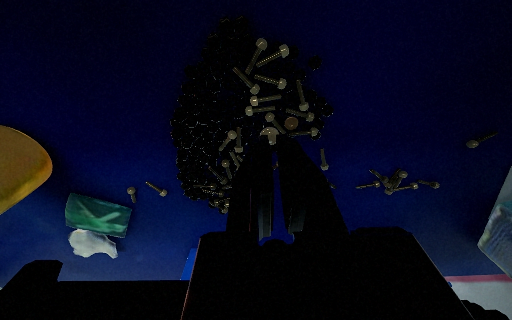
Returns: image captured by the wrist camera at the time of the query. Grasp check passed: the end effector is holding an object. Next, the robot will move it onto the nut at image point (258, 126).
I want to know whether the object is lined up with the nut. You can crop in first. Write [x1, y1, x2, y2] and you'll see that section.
[220, 100, 320, 200]
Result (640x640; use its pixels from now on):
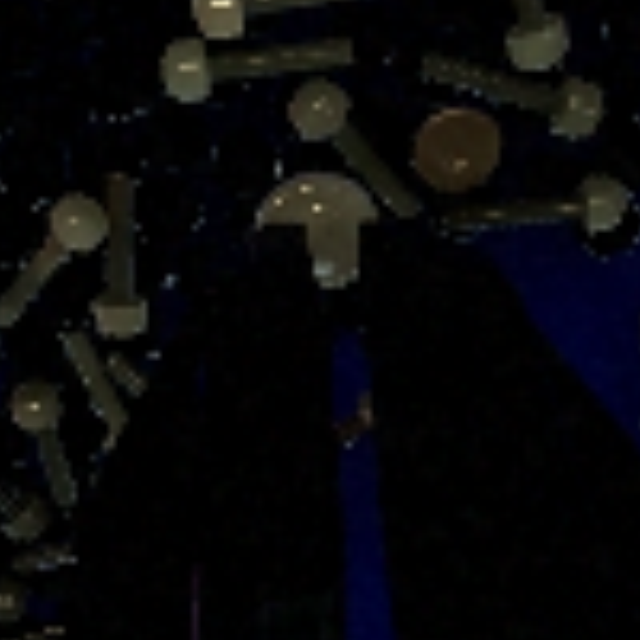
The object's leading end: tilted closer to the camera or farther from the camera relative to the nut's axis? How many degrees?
Unclear from this view: somewhere between 9 deg closer and 23 deg farther. I'd look again from closer, or from another side.
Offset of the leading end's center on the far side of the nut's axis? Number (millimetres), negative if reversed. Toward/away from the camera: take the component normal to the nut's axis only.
-4
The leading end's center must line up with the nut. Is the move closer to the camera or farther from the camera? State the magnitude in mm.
Farther, 4 mm
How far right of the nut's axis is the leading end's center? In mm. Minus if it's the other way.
6
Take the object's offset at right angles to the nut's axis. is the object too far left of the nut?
no
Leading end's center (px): (315, 228)
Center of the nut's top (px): (246, 167)
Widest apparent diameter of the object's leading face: 124 px
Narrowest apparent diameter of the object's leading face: 108 px
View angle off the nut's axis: 24 deg
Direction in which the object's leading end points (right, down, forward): [-0.02, -0.59, 0.81]
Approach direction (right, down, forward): [-0.02, -0.56, 0.83]
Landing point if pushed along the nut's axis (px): (297, 124)
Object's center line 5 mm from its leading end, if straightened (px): (320, 253)
